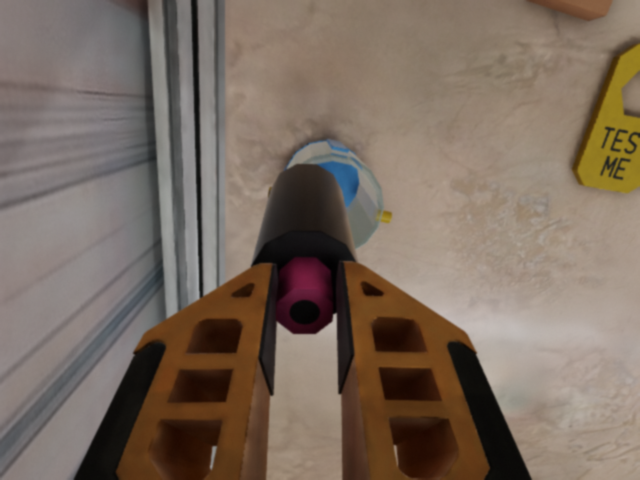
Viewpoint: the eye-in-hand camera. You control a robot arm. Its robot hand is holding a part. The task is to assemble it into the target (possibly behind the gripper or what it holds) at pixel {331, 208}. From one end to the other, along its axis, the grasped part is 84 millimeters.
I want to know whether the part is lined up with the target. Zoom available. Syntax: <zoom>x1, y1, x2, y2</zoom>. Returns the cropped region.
<zoom>160, 60, 430, 330</zoom>
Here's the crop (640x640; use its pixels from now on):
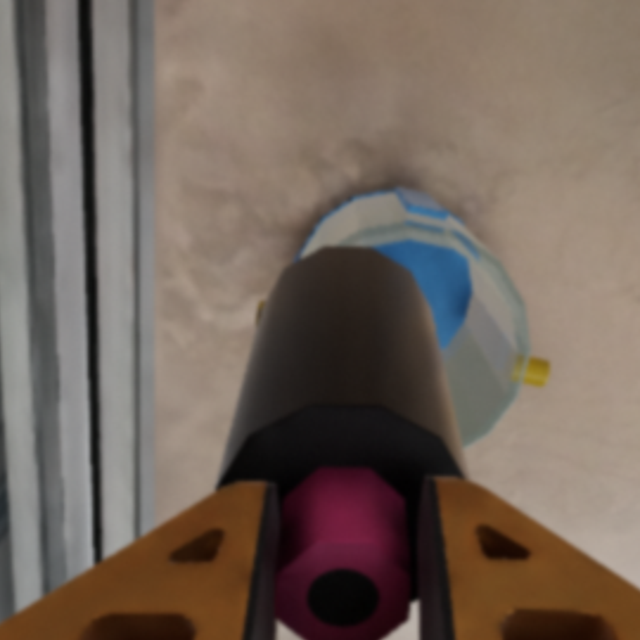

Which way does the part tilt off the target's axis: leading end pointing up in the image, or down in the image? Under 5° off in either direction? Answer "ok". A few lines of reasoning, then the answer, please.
Leading end at [346, 327]
50 mm back along its center line: [345, 451]
If it were straight, that would be at [346, 405]
The difference has a component of 47.2 px down in the image
At about 6.66 px/mm, that's 47.2 / 6.66 = 7.1 mm
Its tail end leans asin(7.1 / 50) = 8° that way, so its leading end points up in the image
=> up

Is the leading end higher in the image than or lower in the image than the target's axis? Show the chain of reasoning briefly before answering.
Leading end at [346, 327], target at [406, 353]
Gap along the axis ≈ 9.6 mm
Pushed straight in, it lands at [346, 317]
Its miss has a component of 36.2 px up in the image
Scale that way ≈ 4.81 px/mm
Offset = 36.2 / 4.81 = 7.5 mm
=> higher

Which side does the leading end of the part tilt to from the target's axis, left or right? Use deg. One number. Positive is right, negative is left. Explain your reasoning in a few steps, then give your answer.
Leading end at [346, 327]
50 mm back along its center line: [345, 451]
If it were straight, that would be at [346, 405]
The difference has a component of 2.3 px left
At about 7.04 px/mm, that's 2.3 / 7.04 = 0.3 mm
Its tail end leans asin(0.3 / 50) = 0° that way
=> 0

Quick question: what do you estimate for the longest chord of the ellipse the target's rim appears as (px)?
222 px

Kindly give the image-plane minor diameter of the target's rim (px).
213 px

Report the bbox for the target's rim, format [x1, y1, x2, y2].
[293, 241, 514, 457]

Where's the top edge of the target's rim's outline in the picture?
[407, 239]

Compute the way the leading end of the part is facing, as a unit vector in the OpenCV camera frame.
[-0.03, -0.45, 0.89]

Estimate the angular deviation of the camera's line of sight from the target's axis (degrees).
15°

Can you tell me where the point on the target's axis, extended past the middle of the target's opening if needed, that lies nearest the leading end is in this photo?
[409, 365]
